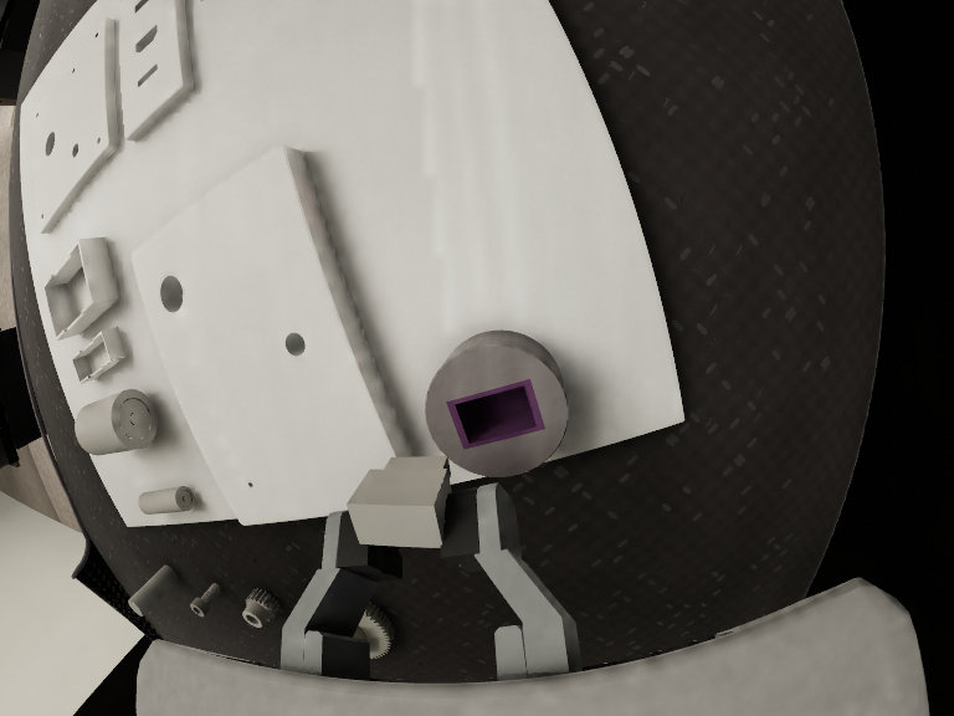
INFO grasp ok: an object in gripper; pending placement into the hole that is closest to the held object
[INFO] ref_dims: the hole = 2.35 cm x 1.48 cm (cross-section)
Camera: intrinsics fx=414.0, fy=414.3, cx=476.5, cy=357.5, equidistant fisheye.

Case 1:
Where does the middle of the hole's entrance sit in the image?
[495, 415]
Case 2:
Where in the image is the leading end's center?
[421, 469]
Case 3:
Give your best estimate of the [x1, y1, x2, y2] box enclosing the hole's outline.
[454, 385, 536, 443]
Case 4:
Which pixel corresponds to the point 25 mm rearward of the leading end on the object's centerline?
[395, 524]
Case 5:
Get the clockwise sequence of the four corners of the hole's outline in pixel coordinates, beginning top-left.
[454, 404], [524, 385], [536, 426], [469, 443]
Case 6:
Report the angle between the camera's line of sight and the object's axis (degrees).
35°
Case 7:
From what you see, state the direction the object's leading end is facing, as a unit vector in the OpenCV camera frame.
[0.13, -0.28, 0.95]
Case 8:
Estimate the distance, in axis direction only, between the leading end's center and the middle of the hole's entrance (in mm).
27 mm
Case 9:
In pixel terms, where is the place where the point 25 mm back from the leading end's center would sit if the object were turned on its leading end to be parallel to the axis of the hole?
[395, 522]
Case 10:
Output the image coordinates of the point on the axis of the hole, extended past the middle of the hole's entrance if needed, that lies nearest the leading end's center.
[487, 454]
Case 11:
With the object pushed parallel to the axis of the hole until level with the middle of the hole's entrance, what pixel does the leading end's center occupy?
[440, 429]
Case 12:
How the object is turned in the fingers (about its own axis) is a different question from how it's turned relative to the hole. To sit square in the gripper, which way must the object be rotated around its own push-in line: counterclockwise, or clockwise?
It must be rotated counterclockwise, by 12 degrees.
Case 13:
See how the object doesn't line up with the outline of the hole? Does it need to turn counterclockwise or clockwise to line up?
counterclockwise
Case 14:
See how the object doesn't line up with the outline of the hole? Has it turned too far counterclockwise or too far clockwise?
clockwise
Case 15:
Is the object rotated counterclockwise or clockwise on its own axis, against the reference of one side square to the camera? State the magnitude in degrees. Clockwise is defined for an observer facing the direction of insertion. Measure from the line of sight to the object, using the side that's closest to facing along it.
Counterclockwise, 31°
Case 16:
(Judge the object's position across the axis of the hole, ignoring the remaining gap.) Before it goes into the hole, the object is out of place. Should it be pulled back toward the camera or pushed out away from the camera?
Pulled back
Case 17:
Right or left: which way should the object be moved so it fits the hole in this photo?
right
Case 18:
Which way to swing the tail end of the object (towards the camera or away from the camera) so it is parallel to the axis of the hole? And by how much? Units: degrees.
Towards, 1°
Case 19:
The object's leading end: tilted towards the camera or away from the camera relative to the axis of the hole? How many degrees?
Towards, 1°
